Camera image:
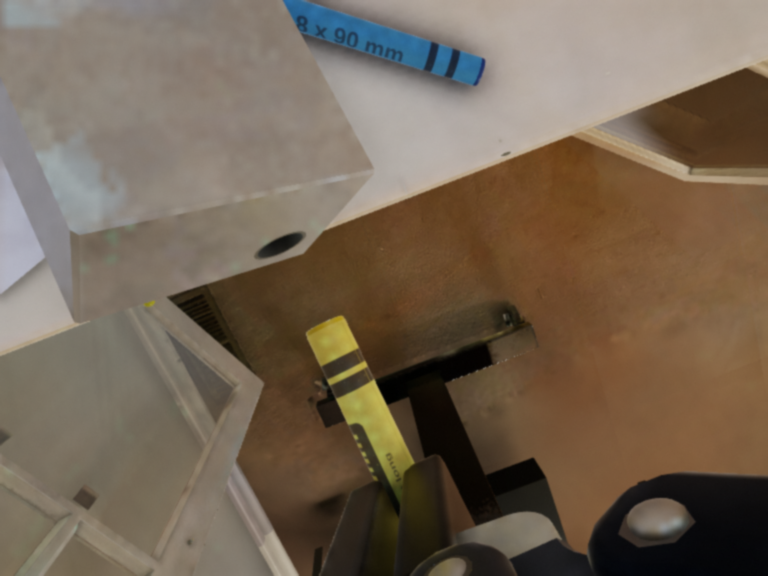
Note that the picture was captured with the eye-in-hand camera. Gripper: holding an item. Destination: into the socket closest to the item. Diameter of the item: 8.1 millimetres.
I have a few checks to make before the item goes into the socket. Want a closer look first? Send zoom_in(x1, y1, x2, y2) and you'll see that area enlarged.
zoom_in(120, 200, 460, 540)
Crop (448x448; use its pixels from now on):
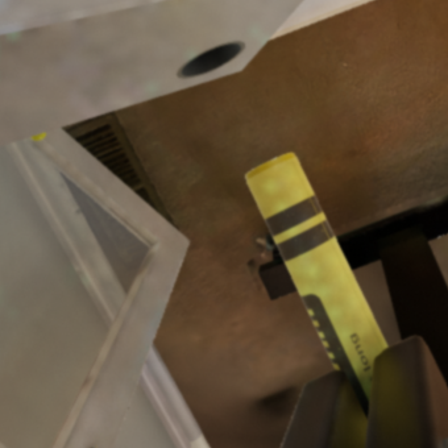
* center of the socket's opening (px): (211, 60)
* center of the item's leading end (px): (268, 163)
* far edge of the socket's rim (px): (215, 68)
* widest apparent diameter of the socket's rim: 65 px
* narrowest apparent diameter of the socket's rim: 19 px
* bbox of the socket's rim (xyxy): [181, 43, 240, 76]
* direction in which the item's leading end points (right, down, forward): [-0.44, -0.89, 0.10]
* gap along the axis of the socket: 16.6 mm
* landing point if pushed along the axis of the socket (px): (219, 65)
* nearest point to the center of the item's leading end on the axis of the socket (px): (263, 162)
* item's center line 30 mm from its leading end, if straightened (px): (364, 350)

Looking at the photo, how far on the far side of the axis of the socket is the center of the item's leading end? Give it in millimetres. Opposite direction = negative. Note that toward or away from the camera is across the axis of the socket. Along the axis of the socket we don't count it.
4.0

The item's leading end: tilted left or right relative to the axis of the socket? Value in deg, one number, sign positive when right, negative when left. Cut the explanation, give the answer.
1

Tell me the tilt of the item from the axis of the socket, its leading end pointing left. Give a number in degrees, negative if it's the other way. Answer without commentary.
-1

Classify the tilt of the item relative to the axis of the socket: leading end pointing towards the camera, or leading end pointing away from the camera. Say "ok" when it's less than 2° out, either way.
ok
